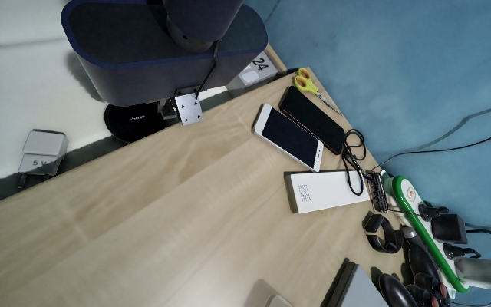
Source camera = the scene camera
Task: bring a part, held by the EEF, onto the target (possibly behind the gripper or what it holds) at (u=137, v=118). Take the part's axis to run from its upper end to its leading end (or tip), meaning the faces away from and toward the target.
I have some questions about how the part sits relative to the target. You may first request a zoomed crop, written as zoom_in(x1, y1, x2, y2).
zoom_in(60, 40, 230, 210)
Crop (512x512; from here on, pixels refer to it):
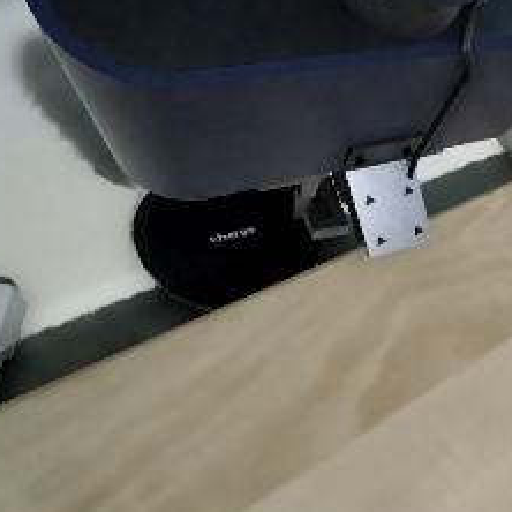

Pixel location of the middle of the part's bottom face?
(316, 205)

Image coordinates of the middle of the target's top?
(232, 234)

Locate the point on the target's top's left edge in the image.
(132, 221)

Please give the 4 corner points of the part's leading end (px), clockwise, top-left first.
(285, 175), (321, 170), (347, 233), (311, 241)

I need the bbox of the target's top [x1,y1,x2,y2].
[132, 164, 320, 309]

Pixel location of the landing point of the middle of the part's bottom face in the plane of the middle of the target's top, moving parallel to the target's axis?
(313, 222)

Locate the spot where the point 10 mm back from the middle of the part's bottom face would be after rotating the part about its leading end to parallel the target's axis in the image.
(318, 195)

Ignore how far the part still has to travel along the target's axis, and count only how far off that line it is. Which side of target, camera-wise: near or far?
Far.

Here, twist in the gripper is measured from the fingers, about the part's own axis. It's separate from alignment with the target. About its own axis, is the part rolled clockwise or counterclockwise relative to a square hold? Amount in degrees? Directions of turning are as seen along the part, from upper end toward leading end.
2.9° clockwise

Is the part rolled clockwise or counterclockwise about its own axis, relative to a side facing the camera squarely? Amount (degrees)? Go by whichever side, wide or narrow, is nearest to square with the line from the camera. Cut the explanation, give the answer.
28.1° counterclockwise
